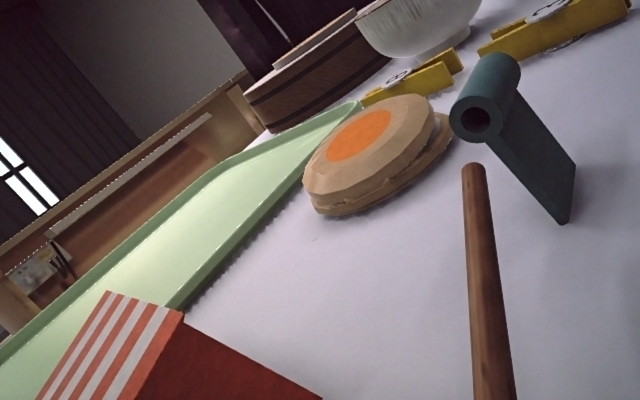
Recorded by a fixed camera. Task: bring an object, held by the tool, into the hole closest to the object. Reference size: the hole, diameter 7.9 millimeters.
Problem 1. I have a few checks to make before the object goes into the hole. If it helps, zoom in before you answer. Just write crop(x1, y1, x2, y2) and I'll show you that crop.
crop(340, 30, 610, 300)
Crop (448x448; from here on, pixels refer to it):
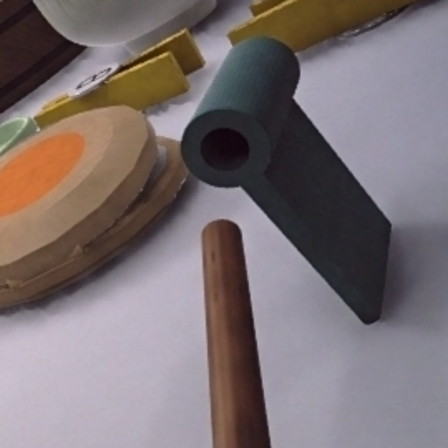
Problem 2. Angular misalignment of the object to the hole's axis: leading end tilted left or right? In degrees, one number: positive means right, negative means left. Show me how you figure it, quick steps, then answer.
Leading end at (220, 232)
30 mm back along its center line: (236, 394)
If it were straight, that would be at (161, 380)
The difference has a component of 74.6 px right
At about 9.94 px/mm, that's 74.6 / 9.94 = 7.5 mm
Its back end leans asin(7.5 / 30) = 14° that way, so its leading end points left
So: -14
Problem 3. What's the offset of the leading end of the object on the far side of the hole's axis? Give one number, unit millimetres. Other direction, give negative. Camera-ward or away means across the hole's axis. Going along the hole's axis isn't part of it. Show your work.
Leading end at (220, 232), hole at (224, 149)
Gap along the axis ≈ 30.4 mm
Pushed straight in, it lands at (261, 131)
Its miss has a component of 29.6 px toward the camera
Scale that way ≈ 5.68 px/mm
Offset = 29.6 / 5.68 = 5.2 mm
So: -5.2
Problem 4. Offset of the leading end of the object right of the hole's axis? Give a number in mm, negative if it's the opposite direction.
4.2
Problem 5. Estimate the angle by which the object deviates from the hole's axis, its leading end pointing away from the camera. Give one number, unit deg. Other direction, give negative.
3
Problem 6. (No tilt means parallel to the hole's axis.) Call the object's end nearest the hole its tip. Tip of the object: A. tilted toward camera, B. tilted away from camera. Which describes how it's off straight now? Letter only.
B
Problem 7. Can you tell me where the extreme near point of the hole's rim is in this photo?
(233, 129)
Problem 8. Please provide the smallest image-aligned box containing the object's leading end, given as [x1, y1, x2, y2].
[200, 215, 241, 247]
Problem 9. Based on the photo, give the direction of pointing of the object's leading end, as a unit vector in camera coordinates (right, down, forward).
[0.19, -0.61, 0.77]
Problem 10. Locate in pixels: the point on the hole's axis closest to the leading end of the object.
(178, 249)
